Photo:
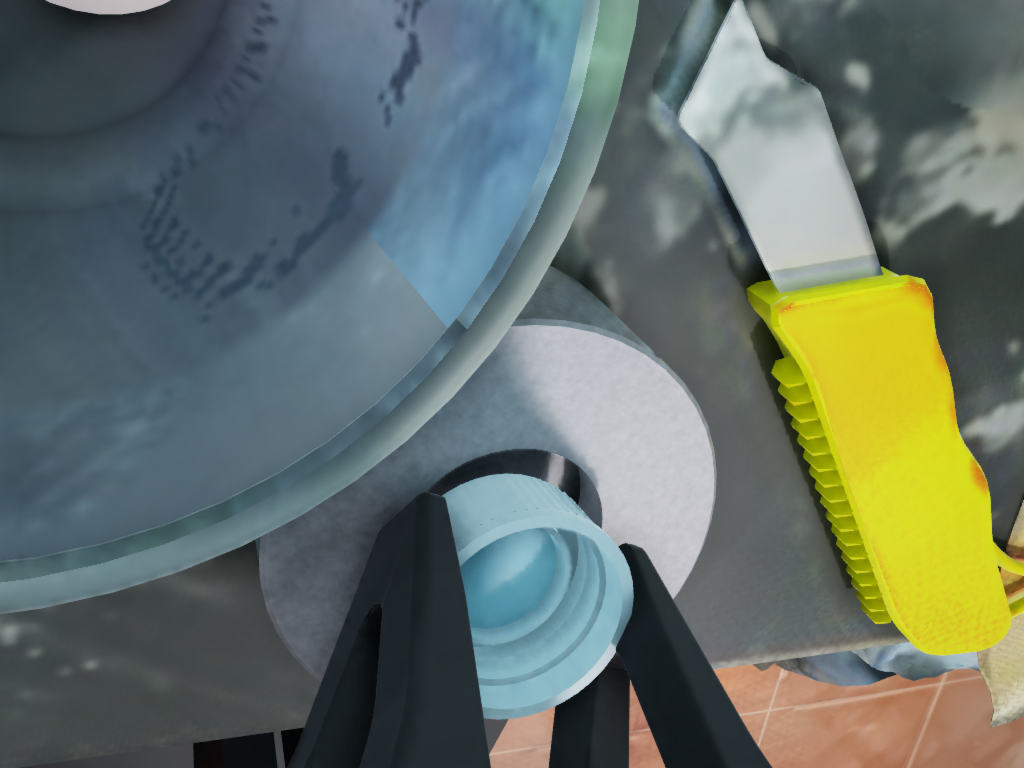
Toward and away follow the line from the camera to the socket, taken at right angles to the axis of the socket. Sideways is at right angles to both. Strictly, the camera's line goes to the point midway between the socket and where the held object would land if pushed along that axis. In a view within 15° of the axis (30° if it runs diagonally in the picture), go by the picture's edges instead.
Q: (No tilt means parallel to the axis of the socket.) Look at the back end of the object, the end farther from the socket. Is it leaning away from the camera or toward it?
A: Toward it
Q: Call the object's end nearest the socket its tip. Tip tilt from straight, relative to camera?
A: 6° away from the camera.
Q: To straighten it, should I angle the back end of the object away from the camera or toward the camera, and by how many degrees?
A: Away from the camera, 6 degrees
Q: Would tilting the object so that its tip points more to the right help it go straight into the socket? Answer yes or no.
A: yes
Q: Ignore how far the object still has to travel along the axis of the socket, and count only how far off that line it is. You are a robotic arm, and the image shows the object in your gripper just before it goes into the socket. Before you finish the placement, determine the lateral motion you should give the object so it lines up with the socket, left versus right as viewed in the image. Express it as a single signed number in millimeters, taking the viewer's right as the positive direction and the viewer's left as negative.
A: +3.3 mm
